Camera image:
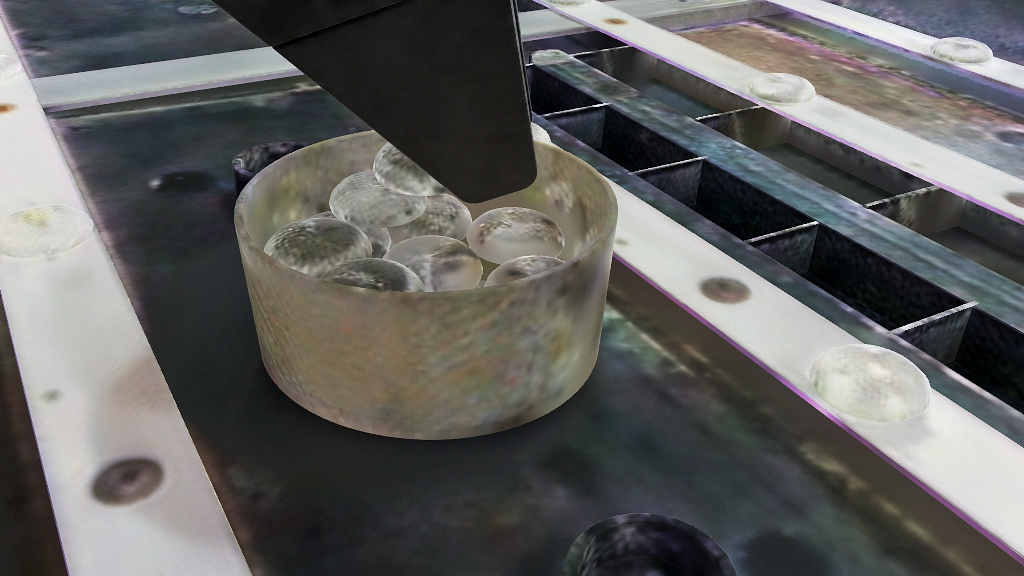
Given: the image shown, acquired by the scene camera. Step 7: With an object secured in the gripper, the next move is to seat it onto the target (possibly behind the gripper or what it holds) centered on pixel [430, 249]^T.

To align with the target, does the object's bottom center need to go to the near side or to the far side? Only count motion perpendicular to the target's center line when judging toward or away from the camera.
near side

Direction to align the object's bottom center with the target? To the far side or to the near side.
near side

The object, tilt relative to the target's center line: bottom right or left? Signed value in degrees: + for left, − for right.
-2

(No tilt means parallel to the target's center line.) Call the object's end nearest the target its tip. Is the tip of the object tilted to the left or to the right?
The tip is tilted to the right.

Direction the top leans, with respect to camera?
Toward the camera.

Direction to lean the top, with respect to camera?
Away from the camera.

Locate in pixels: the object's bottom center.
[427, 170]

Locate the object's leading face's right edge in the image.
[481, 167]

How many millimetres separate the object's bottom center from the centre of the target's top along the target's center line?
11.1 mm

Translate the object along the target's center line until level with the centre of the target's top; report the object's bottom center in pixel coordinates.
[429, 237]
